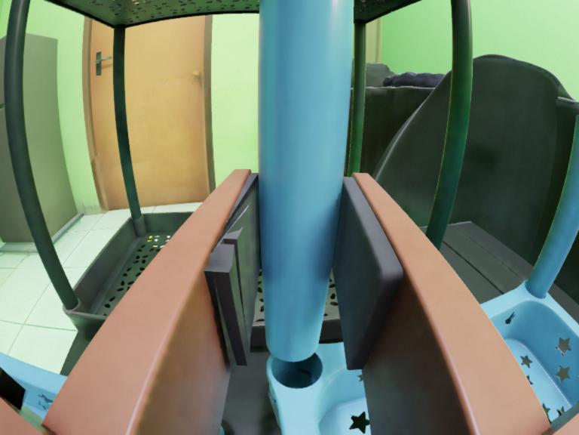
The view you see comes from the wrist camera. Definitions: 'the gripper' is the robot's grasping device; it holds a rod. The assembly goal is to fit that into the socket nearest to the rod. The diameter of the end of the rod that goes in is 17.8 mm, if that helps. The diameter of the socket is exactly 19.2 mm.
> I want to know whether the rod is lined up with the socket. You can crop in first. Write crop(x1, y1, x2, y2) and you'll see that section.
crop(120, 165, 390, 435)
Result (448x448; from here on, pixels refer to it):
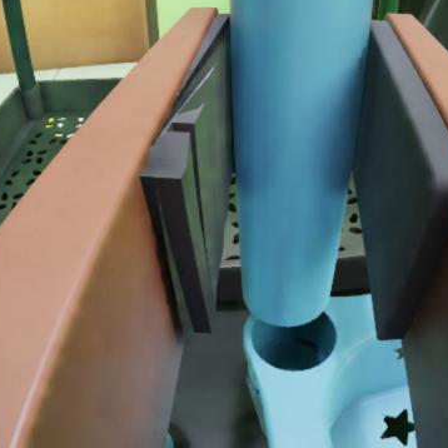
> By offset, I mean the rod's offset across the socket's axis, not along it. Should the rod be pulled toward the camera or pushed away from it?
pulled
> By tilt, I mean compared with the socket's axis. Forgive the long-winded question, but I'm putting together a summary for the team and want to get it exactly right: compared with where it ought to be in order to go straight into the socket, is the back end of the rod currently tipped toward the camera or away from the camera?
Away
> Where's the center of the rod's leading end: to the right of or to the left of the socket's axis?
left
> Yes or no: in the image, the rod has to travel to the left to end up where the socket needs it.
No
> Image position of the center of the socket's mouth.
(293, 334)
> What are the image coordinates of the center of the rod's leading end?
(285, 296)
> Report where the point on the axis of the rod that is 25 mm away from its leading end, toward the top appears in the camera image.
(291, 202)
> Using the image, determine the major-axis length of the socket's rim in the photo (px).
85
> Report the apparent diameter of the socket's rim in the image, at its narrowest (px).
69
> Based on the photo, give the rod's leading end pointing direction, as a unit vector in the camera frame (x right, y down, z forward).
[-0.03, 0.93, 0.38]
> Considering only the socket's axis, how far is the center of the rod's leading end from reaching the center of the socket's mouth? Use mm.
14.4 mm
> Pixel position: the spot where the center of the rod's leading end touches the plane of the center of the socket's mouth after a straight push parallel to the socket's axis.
(283, 331)
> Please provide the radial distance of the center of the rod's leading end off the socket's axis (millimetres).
2.4
